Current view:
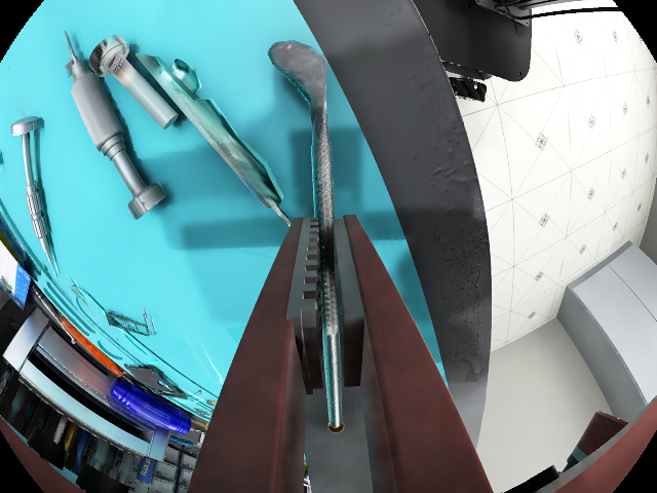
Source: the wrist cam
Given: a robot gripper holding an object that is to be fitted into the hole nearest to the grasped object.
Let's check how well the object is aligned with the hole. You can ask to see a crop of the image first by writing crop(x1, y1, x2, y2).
crop(290, 340, 400, 450)
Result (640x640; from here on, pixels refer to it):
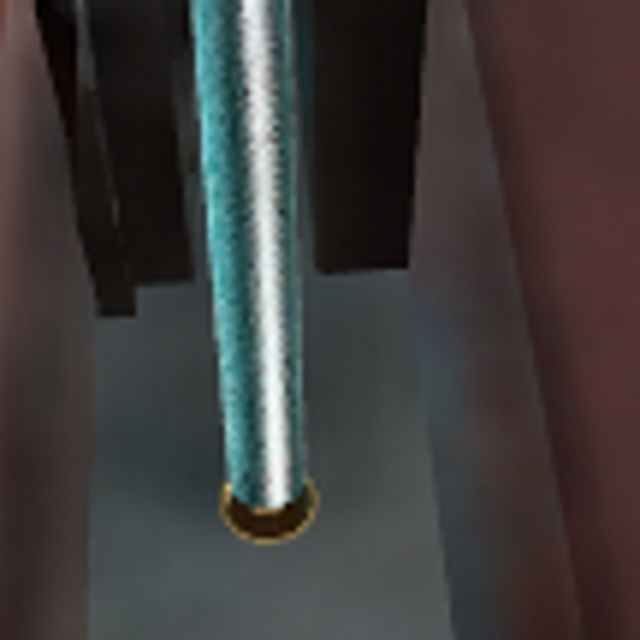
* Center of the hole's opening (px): [268, 500]
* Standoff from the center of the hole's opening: 1.3 mm

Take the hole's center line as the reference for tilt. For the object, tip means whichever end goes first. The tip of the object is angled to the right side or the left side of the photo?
It is angled to the right side.
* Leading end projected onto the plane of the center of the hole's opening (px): [267, 490]
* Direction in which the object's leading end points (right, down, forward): [0.05, 0.98, 0.21]

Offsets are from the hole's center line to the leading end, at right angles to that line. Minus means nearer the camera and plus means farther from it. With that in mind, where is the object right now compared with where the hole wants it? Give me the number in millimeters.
+0.8 mm

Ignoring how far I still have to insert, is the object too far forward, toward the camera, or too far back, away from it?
It's too far back.

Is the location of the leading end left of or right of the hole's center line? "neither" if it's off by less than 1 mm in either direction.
neither

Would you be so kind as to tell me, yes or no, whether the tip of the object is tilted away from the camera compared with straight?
No

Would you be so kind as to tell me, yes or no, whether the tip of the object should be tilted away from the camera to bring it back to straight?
Yes
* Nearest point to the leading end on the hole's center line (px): [268, 495]
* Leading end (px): [267, 485]
